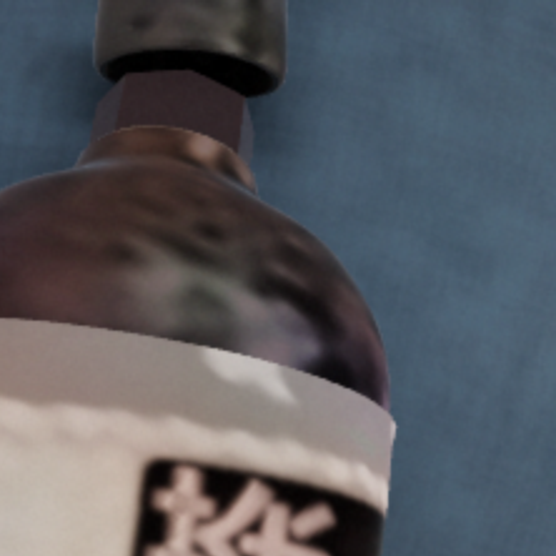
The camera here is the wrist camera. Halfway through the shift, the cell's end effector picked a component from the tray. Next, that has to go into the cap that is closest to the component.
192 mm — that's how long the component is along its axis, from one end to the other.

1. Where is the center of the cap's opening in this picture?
(189, 75)
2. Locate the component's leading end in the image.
(176, 116)
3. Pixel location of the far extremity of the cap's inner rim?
(187, 98)
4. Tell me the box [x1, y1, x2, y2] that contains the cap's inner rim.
[106, 48, 273, 99]
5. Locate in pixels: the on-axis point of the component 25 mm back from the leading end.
(156, 244)
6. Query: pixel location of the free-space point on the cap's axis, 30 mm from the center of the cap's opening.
(178, 252)
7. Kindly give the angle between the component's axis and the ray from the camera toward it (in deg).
50
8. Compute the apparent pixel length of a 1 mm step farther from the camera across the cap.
2.0
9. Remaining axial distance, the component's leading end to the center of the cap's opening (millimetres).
7.3 mm
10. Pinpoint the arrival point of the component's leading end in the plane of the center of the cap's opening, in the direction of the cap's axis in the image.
(179, 74)
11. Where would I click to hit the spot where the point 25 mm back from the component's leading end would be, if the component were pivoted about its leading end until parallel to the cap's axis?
(167, 266)
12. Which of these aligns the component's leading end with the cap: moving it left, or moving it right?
right
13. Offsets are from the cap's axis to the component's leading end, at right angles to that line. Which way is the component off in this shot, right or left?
It's off to the left.
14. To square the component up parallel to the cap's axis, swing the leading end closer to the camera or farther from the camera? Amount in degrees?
24° closer
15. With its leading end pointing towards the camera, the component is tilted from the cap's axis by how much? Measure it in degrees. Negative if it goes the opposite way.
-24
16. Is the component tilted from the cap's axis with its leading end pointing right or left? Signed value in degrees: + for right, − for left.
4
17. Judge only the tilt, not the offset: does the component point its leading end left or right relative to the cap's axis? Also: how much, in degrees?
4° right
